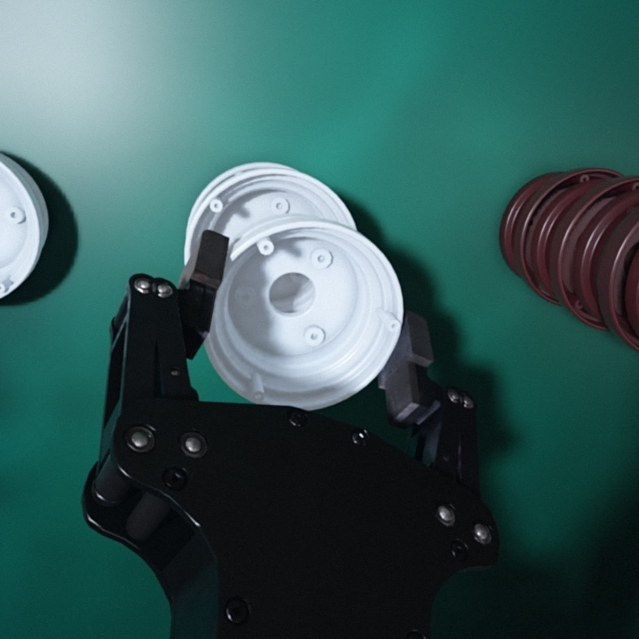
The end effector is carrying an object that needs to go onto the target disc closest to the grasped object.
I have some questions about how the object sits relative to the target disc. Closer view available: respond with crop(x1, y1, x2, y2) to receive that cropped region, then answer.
crop(90, 110, 430, 450)
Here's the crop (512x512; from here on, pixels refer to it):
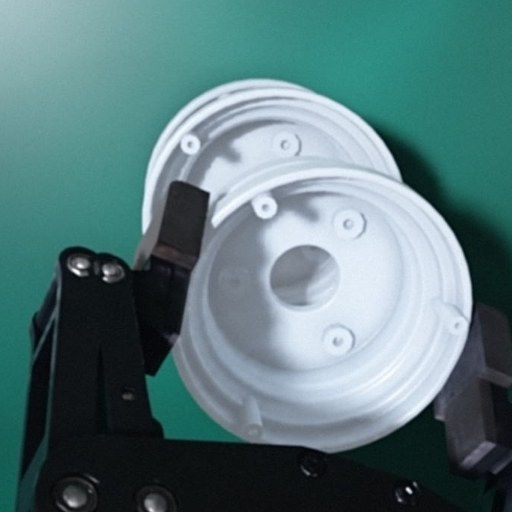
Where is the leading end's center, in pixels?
(302, 273)
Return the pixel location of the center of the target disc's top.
(278, 225)
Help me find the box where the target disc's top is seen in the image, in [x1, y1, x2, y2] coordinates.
[141, 87, 407, 350]
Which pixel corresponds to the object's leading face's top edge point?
(302, 154)
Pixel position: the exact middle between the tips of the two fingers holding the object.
(330, 289)
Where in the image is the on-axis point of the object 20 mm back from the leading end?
(318, 306)
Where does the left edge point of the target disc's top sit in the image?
(141, 230)
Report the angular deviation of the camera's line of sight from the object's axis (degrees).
21
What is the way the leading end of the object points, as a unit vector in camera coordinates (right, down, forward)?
[-0.20, -0.37, 0.91]
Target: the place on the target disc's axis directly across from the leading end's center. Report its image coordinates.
(281, 232)
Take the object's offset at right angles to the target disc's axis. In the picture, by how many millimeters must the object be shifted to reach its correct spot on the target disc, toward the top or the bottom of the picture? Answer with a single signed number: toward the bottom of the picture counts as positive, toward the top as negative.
-9 mm
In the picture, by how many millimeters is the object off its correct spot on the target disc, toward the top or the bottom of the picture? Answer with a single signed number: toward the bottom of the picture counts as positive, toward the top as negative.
+9 mm
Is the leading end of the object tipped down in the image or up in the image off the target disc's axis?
Up
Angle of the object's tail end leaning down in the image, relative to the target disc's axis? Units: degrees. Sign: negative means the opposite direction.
4
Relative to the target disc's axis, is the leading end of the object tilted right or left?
Left
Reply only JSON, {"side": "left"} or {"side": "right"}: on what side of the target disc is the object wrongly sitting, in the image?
{"side": "right"}
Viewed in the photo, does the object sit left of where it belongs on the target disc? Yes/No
No
